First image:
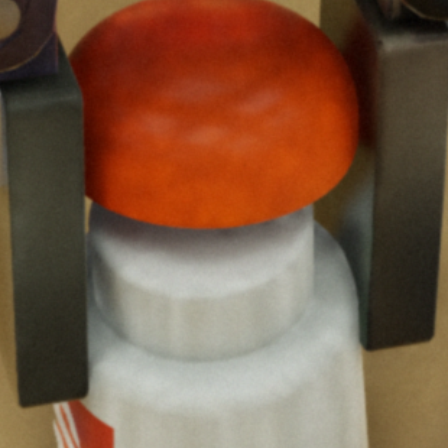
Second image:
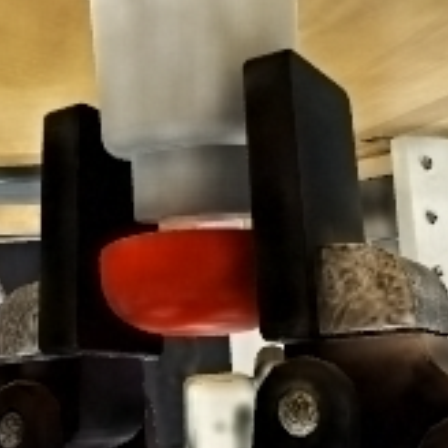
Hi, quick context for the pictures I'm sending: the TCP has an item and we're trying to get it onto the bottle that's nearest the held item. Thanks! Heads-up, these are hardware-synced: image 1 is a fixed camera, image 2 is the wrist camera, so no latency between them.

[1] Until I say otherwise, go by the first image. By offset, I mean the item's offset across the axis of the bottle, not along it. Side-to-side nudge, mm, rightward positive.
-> -0.8 mm
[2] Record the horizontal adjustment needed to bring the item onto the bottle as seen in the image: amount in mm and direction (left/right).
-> 0.8 mm left
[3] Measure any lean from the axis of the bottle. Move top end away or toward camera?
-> toward
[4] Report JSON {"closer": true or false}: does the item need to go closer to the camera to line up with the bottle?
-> {"closer": true}
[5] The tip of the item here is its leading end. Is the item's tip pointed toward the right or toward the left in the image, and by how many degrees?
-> Toward the left, 2°
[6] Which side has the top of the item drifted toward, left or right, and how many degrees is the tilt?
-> Right, 2°
